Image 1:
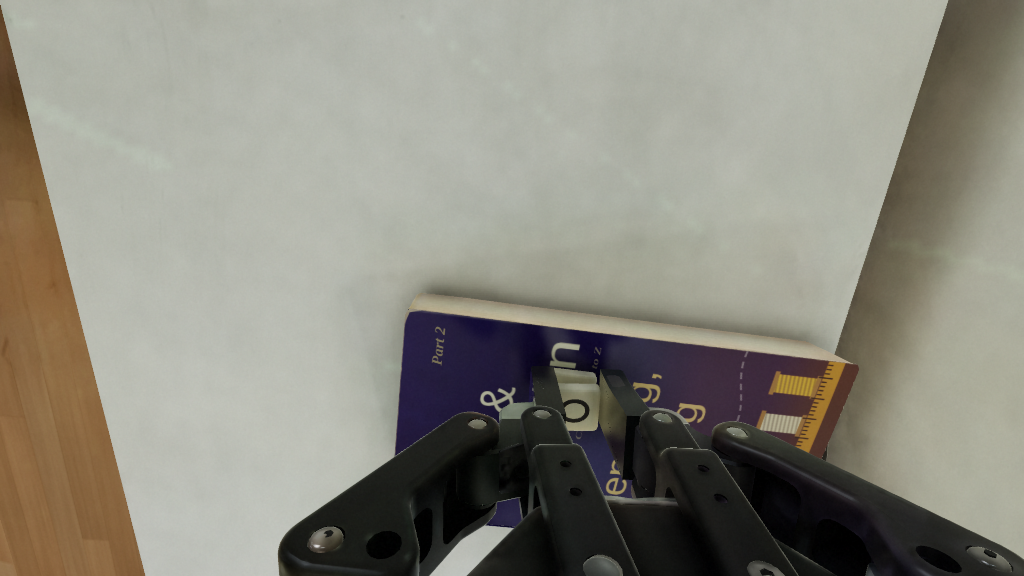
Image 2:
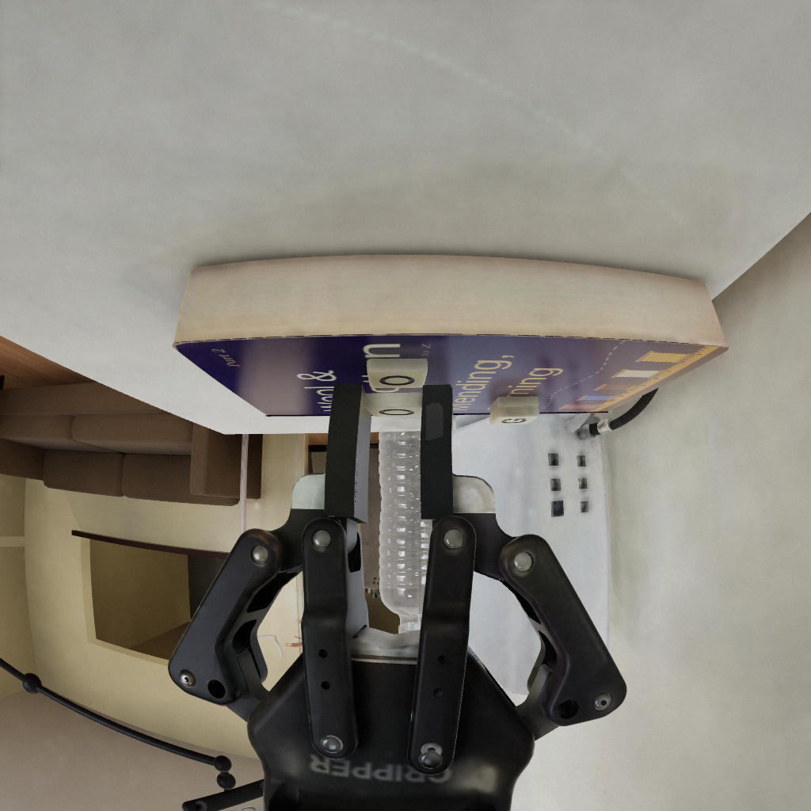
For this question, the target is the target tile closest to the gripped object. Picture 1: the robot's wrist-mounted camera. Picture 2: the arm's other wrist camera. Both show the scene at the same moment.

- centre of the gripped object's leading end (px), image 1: (572, 404)
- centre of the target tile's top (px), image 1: (570, 395)
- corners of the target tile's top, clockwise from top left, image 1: (551, 371), (598, 377), (589, 418), (543, 413)
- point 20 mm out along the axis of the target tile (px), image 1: (579, 425)
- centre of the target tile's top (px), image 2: (397, 380)
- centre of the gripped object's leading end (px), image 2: (397, 399)
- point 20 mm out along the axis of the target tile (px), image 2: (397, 440)
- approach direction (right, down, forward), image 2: [-0.02, -0.97, 0.24]
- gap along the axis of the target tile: 6 mm
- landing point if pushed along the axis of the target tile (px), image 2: (396, 380)
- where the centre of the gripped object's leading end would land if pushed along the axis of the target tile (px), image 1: (570, 395)
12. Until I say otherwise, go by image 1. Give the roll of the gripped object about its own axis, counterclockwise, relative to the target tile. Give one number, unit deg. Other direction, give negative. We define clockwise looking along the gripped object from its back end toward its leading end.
8
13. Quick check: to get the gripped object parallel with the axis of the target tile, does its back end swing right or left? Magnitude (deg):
2° right
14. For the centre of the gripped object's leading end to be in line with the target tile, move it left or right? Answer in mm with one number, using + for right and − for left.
0
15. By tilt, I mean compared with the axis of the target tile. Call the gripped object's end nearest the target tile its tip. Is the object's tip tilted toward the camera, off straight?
Yes.
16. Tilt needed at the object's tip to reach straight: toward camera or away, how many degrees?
Away, 2°
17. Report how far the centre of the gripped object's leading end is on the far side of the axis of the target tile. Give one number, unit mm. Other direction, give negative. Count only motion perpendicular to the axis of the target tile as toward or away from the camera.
0
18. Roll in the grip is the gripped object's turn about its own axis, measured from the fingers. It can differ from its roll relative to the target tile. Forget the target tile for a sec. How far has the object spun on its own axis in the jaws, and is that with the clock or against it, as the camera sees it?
2 degrees against the clock
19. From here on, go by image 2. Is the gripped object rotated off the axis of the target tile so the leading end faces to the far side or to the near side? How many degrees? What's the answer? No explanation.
3° to the near side
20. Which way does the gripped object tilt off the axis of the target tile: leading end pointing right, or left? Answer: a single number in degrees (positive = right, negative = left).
2
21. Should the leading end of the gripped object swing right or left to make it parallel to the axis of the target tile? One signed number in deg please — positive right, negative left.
-2
